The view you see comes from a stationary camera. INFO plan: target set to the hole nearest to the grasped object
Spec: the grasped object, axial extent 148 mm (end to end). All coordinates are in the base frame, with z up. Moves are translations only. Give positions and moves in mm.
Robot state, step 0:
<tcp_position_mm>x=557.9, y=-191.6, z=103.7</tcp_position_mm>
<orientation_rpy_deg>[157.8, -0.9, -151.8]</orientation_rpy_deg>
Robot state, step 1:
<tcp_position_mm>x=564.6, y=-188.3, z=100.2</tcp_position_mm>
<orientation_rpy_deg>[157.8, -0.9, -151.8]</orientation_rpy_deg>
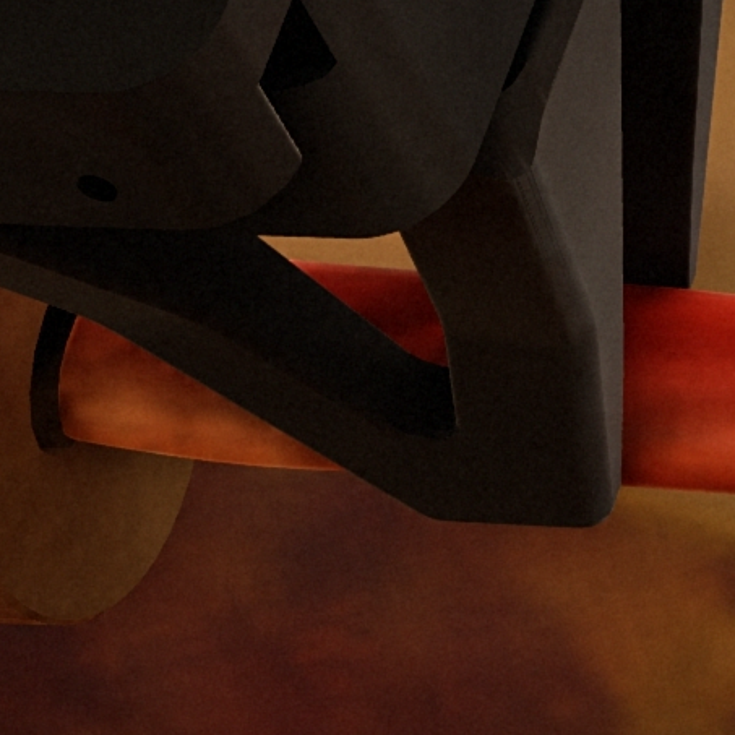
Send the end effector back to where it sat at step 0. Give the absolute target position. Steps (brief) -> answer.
Now at x=564.6, y=-188.3, z=100.2
Move by x=-6.7, y=-3.3, z=3.5
x: 564.6 - 6.7 = 557.9
y: -188.3 - 3.3 = -191.6
z: 100.2 + 3.5 = 103.7
Answer: x=557.9, y=-191.6, z=103.7
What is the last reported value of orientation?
[157.8, -0.9, -151.8]
